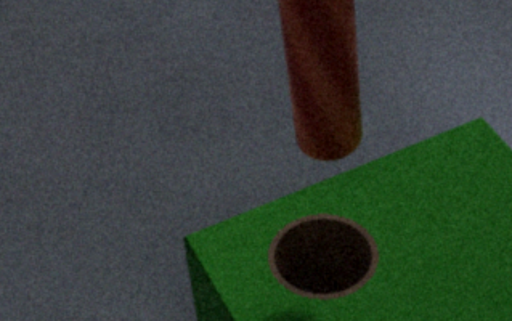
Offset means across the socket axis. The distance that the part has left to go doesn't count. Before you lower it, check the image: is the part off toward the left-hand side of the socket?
No

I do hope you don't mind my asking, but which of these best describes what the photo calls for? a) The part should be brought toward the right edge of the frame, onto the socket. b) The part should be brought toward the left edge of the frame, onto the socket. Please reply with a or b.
b

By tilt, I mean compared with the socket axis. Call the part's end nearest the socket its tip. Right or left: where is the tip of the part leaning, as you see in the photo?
right

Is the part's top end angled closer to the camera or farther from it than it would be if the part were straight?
It's angled closer to the camera.

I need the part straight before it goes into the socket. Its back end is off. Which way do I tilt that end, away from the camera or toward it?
Away from the camera.

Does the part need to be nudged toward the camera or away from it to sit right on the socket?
Toward it
